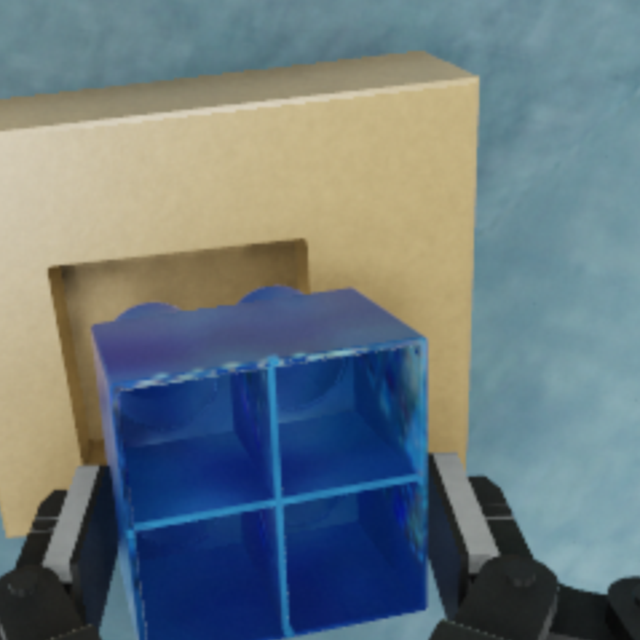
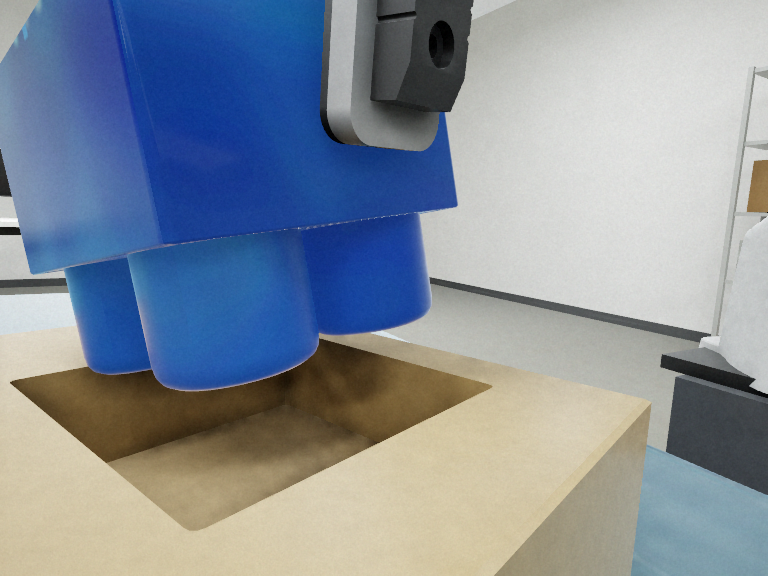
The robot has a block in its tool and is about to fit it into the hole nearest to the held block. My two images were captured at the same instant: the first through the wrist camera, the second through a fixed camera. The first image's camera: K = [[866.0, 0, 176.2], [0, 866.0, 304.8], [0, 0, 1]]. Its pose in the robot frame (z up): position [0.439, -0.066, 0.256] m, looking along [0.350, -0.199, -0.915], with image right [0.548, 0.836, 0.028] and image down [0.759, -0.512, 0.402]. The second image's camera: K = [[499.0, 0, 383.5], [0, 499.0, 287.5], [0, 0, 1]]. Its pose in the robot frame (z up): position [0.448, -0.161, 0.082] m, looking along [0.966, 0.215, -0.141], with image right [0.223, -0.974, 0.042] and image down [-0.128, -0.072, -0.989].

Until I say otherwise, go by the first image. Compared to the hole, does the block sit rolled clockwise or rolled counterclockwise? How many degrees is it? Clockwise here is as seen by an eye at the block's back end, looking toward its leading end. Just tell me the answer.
Clockwise, 1.9°
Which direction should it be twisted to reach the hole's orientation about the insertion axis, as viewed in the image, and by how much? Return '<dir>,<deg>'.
counterclockwise,1.9
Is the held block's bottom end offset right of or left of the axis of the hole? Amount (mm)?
Right, 6 mm
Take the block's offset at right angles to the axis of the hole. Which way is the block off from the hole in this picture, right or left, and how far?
Right, 6 mm
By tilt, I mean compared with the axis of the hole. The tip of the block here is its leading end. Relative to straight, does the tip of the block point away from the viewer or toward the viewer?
away
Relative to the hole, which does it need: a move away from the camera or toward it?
toward
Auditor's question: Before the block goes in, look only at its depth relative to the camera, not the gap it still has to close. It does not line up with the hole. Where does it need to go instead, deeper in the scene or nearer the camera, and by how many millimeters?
Nearer the camera, 6 mm
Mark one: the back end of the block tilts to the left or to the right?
right
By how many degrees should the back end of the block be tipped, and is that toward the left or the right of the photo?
9.8°, toward the left.
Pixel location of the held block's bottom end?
(215, 396)
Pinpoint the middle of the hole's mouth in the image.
(189, 368)
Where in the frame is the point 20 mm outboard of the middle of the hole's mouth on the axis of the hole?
(193, 406)
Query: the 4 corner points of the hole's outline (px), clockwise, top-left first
(46, 266), (307, 237), (318, 459), (85, 484)
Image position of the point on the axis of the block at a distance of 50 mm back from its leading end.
(268, 485)
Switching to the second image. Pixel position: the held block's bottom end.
(267, 340)
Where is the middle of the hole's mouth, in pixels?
(262, 383)
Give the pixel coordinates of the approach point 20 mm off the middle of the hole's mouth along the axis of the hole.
(263, 283)
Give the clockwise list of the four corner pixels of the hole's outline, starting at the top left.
(7, 381), (287, 329), (495, 386), (191, 534)
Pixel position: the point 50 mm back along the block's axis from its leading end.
(222, 100)
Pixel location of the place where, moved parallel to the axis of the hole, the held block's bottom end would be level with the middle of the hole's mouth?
(267, 370)
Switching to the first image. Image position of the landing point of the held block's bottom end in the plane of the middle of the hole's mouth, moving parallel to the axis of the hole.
(213, 384)
